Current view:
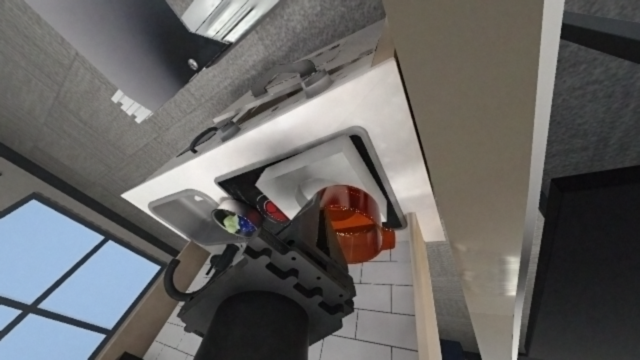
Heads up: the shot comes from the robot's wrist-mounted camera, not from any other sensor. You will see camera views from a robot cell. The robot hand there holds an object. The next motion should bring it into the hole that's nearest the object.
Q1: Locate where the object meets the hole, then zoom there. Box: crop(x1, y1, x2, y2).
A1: crop(260, 80, 490, 310)
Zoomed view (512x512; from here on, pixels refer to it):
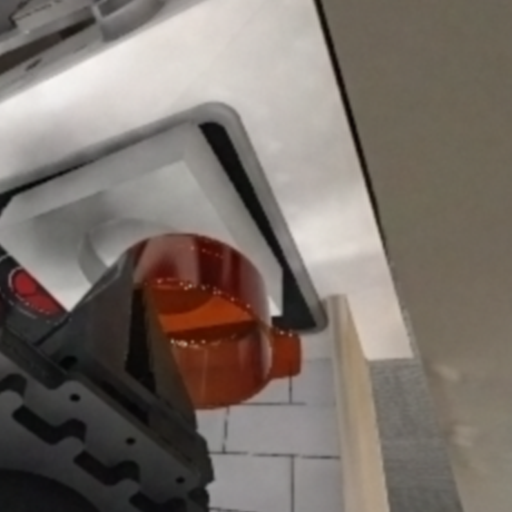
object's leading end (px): [186, 292]
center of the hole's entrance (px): [146, 271]
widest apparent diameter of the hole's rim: 145 px
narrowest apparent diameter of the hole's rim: 91 px
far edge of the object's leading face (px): [172, 341]
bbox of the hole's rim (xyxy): [77, 218, 218, 315]
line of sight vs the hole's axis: 51.4 degrees
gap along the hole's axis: 20 mm
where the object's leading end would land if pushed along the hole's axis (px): [192, 263]
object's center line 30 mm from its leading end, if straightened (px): [176, 343]

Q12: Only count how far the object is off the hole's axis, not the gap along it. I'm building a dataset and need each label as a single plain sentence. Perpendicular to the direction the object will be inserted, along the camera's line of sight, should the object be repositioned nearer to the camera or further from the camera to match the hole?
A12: It should be repositioned further from the camera.

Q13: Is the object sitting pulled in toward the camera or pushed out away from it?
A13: Pulled in toward the camera, 16 mm.

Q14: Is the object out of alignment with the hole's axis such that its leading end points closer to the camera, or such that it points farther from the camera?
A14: farther

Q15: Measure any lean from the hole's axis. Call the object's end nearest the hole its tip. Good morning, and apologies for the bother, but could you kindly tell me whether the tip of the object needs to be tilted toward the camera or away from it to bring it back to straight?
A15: Toward
